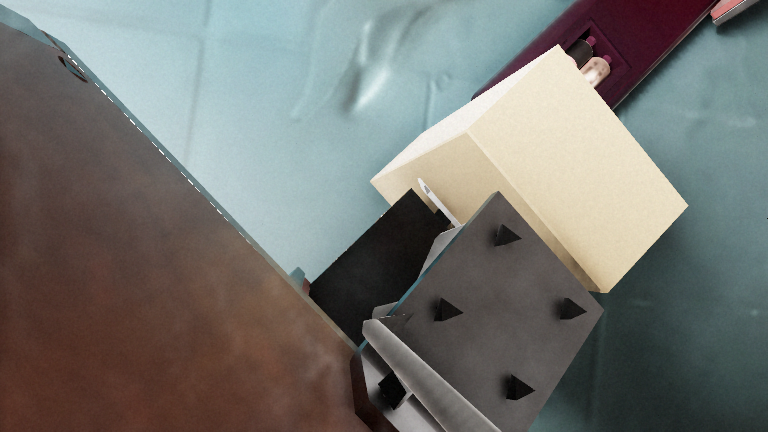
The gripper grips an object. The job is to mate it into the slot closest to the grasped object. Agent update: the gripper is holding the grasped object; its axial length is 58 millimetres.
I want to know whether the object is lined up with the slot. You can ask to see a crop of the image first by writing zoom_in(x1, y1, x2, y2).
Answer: zoom_in(300, 130, 540, 370)
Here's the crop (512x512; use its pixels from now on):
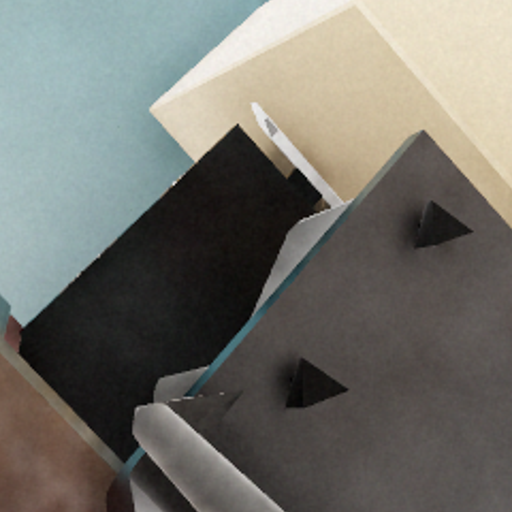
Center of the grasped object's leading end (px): x=308, y=182
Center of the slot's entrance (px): x=327, y=193
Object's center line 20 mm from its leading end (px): x=218, y=272
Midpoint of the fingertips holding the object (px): x=33, y=441
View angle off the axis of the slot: 75°
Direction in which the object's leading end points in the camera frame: [0.70, -0.67, 0.25]
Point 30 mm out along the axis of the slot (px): x=187, y=329
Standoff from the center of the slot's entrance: 1.3 mm
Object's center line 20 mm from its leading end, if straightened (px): x=215, y=271
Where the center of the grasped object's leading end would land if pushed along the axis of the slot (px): x=314, y=176
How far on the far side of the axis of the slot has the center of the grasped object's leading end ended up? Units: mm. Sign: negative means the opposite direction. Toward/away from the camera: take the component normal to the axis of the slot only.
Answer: -1.6
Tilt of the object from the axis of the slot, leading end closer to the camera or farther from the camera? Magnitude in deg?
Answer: 4° farther
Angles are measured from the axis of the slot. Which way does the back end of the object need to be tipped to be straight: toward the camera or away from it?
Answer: The back end needs to be tipped away from the camera.
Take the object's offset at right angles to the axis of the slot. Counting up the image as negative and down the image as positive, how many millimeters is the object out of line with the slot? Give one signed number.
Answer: -3.3 mm
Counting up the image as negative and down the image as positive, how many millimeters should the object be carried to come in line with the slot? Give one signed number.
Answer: +3.3 mm
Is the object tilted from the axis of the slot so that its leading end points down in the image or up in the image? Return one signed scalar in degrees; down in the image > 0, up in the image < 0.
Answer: -1
